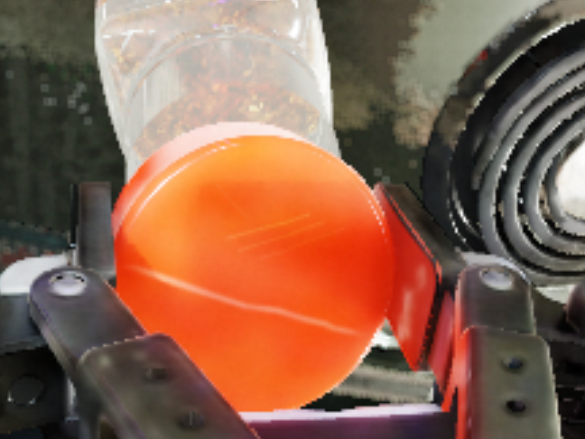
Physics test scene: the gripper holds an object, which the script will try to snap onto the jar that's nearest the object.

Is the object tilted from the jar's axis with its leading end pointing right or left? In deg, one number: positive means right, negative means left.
-7

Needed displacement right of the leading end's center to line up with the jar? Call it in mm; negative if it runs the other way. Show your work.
Leading end at [238, 254], jar at [234, 176]
Gap along the axis ≈ 26.0 mm
Pushed straight on, it lands at [226, 178]
Its miss has a component of 8.6 px left
Scale that way ≈ 4.29 px/mm
Offset = 8.6 / 4.29 = 2.0 mm
Answer: 2.0

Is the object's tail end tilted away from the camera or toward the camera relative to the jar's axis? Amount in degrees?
toward, 26°

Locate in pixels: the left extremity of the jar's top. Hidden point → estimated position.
[127, 193]

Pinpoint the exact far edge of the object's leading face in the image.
[263, 372]

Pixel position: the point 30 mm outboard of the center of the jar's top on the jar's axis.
[249, 265]

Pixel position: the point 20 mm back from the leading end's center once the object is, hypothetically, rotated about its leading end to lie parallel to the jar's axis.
[248, 325]

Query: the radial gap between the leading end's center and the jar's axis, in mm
2.0 mm
